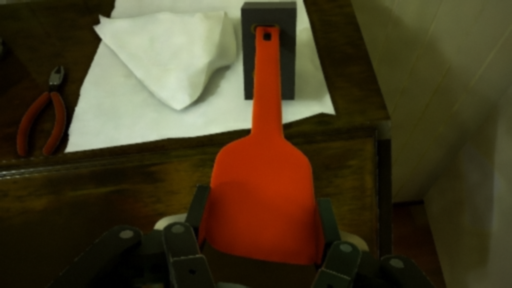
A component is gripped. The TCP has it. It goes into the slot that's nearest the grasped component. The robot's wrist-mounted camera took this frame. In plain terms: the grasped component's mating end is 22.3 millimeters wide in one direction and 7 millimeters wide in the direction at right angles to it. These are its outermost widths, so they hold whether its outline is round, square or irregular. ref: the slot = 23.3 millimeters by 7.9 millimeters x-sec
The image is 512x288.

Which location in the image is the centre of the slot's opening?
(265, 29)

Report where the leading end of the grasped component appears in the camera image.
(267, 29)

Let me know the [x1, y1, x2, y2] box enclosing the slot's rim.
[253, 24, 277, 33]

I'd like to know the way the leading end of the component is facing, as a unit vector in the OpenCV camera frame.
[0.03, -0.63, 0.77]

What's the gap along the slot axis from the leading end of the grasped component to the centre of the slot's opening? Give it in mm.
Hard to tell from nearly end-on: about 0 to 26 mm. A side view would settle it.

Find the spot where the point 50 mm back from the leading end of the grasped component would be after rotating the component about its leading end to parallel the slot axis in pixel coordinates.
(264, 43)

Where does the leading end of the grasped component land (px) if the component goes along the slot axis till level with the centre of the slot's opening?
(268, 28)

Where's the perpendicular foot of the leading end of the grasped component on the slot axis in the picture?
(265, 30)

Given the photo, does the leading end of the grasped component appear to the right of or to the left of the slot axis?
right

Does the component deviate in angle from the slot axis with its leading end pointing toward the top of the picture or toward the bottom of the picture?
up

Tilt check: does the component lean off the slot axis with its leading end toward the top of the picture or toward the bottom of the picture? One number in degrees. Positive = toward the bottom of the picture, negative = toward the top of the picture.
-10

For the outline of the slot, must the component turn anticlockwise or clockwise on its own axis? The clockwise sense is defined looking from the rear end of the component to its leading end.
anticlockwise
